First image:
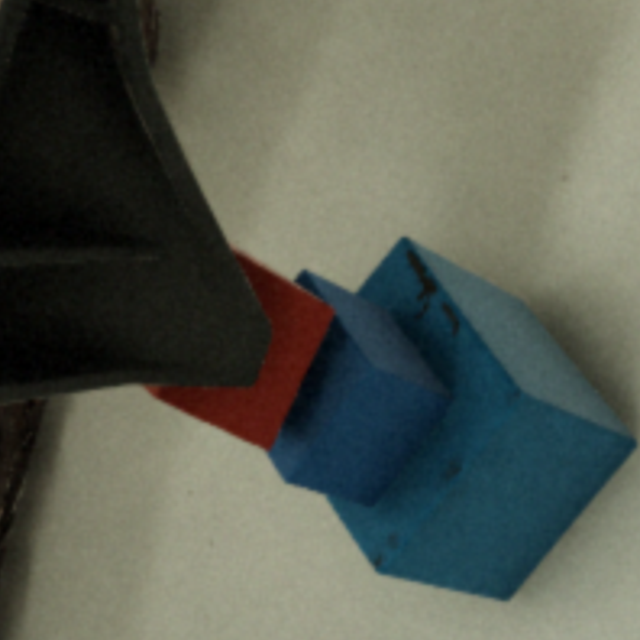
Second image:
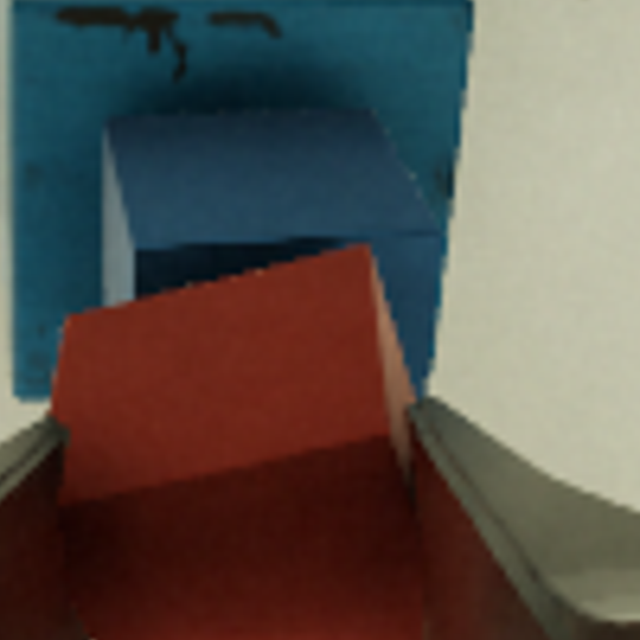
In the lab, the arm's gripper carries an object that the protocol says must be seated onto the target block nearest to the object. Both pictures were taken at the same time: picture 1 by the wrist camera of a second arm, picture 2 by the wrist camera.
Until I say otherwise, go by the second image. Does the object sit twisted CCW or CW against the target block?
It sits twisted 18° CCW.
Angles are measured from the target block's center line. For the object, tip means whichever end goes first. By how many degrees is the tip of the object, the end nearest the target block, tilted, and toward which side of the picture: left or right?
10° to the right
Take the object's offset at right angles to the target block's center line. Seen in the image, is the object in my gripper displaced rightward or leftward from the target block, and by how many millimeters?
Leftward, 3.3 mm
